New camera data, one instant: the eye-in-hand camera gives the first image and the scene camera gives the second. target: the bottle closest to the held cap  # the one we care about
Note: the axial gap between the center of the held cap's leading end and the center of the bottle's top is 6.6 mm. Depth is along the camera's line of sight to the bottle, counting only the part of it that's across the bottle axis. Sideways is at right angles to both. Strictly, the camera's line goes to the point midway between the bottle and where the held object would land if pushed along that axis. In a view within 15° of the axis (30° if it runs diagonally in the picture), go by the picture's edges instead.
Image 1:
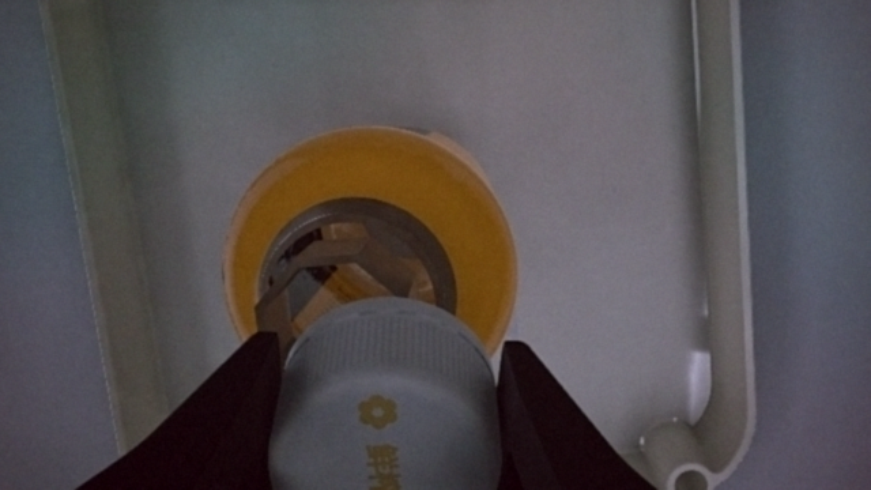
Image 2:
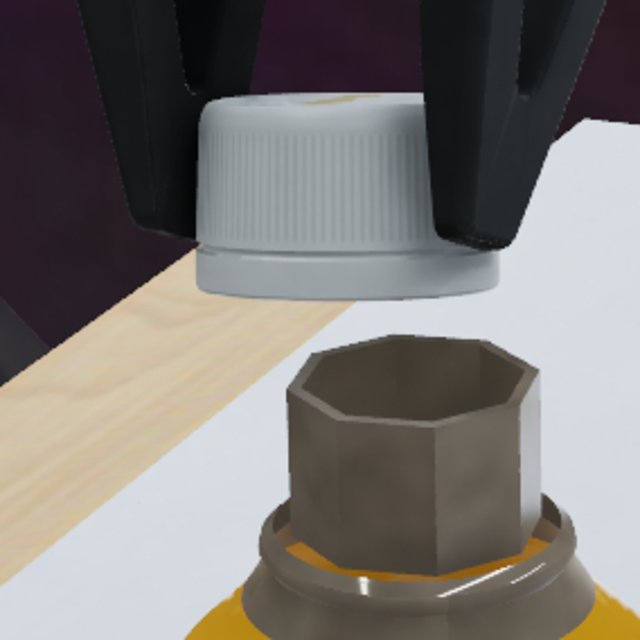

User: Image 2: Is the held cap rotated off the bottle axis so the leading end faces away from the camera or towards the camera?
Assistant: Towards

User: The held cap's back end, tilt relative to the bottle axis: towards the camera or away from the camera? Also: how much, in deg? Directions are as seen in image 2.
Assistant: Away, 15 degrees

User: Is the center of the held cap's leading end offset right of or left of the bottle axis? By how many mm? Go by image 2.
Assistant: Left, 6 mm

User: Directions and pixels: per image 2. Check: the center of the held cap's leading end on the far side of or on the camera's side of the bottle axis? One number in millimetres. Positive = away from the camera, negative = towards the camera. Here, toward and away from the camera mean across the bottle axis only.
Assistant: +9

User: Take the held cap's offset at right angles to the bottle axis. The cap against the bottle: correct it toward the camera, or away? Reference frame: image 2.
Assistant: toward the camera
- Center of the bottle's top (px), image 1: [334, 332]
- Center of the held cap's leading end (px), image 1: [389, 388]
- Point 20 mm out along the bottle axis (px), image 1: [307, 374]
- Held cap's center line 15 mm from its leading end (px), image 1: [385, 454]
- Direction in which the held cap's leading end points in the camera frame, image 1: [-0.02, -0.42, 0.91]
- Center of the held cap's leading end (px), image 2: [347, 287]
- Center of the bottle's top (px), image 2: [413, 379]
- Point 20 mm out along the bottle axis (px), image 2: [409, 191]
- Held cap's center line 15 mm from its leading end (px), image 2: [346, 140]
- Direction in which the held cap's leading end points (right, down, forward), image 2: [0.01, 0.99, 0.10]
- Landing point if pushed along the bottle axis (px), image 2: [349, 347]
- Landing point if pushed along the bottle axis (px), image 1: [394, 374]

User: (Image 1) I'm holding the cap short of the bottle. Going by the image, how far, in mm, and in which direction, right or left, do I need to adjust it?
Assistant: 11 mm, left

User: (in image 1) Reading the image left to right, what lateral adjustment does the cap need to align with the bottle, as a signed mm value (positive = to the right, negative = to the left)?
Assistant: -11 mm
